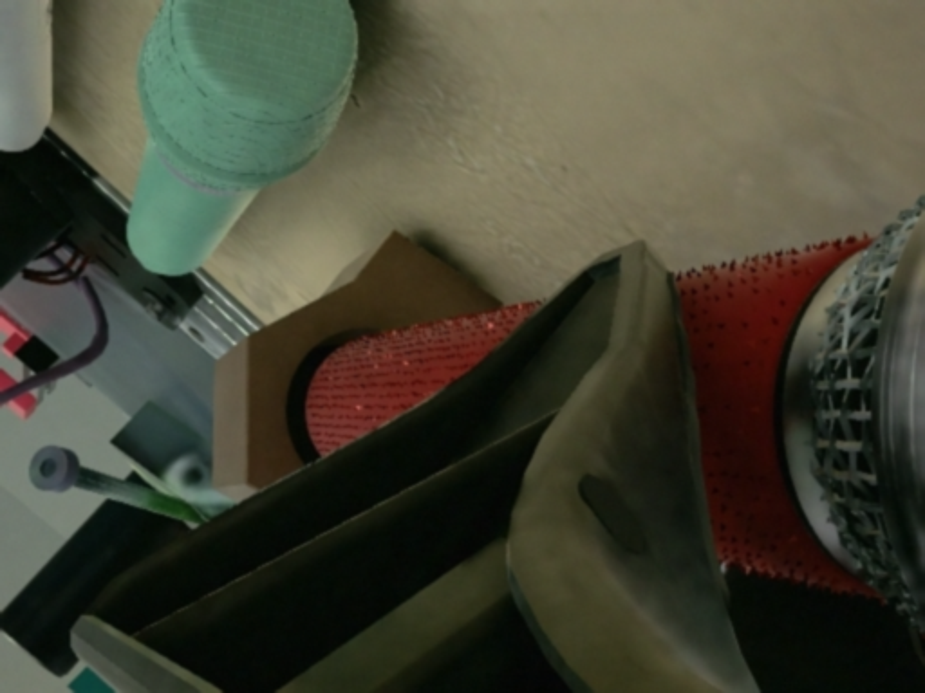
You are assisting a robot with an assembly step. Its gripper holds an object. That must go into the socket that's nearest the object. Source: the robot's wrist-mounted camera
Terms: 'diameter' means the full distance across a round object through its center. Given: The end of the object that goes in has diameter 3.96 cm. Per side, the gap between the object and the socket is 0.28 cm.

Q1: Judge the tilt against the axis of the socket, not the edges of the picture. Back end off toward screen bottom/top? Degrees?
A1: Toward screen bottom, 5°
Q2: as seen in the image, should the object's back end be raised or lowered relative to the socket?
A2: it should be raised.
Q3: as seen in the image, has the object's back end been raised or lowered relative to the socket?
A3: it's been lowered.
